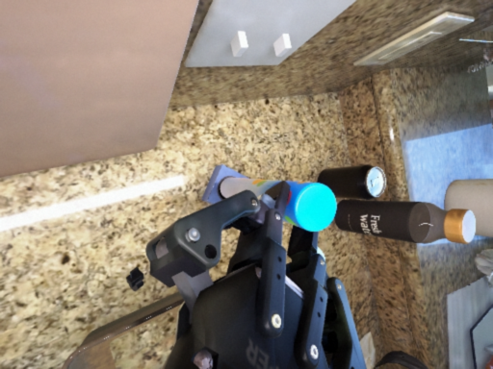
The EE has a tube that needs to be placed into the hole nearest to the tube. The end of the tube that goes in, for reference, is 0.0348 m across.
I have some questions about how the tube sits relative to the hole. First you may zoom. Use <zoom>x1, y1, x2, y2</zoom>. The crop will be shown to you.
<zoom>180, 130, 280, 230</zoom>
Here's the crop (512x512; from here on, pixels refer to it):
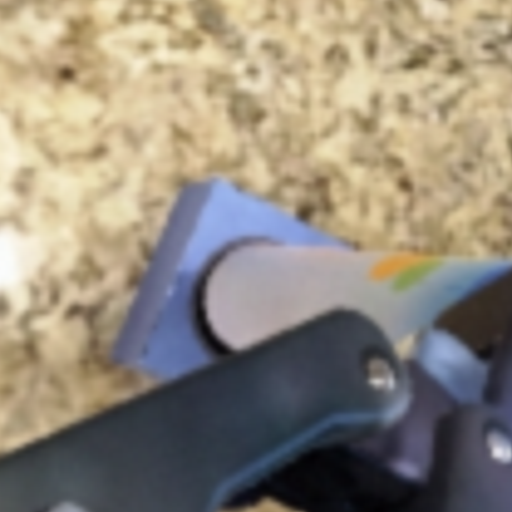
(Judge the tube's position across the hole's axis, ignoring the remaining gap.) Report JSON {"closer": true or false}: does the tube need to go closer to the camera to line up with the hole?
{"closer": false}
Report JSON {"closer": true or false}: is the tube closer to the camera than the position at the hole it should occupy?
{"closer": true}
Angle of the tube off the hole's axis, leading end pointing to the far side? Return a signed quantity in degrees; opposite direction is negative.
+9
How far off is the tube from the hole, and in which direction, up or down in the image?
2.4 mm up
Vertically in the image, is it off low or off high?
High
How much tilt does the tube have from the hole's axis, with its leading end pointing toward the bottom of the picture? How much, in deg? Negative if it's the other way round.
-3
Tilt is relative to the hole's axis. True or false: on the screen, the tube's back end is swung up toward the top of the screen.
False
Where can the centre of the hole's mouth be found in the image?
[256, 306]
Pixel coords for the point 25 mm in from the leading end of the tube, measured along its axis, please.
[280, 303]
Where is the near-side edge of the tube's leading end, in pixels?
[203, 298]
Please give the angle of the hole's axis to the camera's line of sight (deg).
24
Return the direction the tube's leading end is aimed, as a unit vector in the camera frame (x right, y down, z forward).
[-0.32, -0.04, 0.95]
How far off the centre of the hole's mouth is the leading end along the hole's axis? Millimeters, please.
Hard to tell from this far: roughly 0 to 33 mm. A closer look would help.
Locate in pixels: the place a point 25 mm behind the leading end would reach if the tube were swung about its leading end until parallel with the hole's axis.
[293, 298]
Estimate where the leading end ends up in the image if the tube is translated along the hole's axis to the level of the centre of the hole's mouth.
[243, 299]
